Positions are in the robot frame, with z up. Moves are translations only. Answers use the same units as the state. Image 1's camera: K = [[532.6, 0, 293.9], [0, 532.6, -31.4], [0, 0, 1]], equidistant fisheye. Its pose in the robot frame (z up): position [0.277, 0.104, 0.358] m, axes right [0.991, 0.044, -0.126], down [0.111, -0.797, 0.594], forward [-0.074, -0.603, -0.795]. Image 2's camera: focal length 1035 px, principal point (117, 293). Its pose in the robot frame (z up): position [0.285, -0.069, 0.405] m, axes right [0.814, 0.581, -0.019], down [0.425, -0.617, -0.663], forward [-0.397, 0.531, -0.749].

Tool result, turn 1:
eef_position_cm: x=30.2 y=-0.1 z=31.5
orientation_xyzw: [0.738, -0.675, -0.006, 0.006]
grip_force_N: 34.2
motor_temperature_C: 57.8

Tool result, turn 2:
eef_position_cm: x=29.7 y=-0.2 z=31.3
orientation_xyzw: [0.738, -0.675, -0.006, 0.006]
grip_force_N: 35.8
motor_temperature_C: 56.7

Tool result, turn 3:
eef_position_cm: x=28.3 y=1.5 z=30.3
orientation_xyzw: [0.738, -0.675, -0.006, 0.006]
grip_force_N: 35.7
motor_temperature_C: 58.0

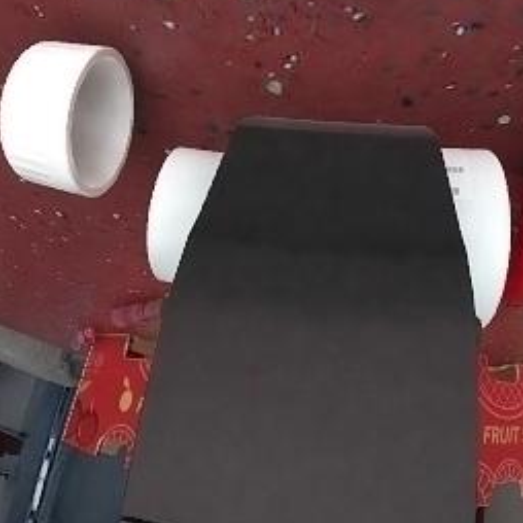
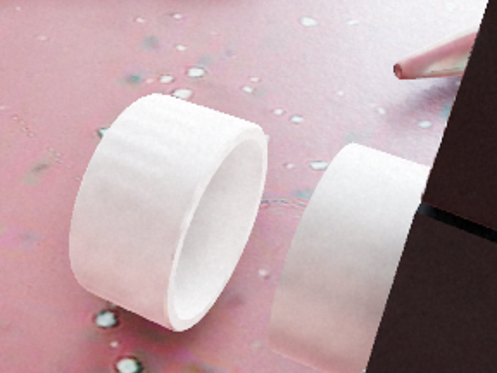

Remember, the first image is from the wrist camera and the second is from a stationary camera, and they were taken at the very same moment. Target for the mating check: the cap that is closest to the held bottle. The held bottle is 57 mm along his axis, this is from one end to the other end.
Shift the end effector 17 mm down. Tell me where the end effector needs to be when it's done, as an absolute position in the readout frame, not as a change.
x=28.3 y=1.5 z=28.6
